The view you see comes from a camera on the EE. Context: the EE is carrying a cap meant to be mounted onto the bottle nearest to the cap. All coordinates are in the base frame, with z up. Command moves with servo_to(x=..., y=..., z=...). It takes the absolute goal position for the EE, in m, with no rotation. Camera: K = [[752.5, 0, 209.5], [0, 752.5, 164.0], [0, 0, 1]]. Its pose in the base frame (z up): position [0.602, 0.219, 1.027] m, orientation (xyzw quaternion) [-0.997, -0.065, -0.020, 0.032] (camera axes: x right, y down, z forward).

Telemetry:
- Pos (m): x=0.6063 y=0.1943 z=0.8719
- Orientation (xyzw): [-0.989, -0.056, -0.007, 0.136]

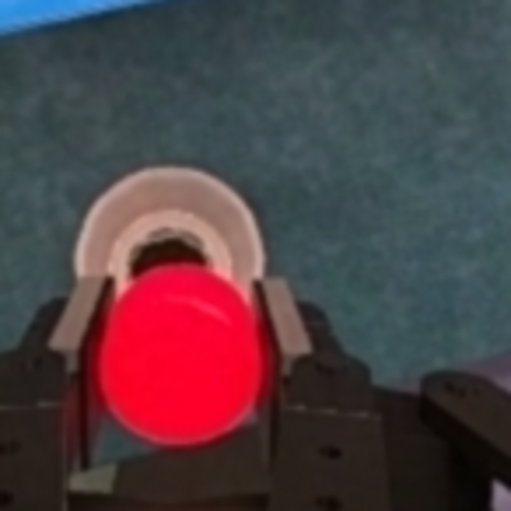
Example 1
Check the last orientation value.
[-0.989, -0.056, -0.007, 0.136]
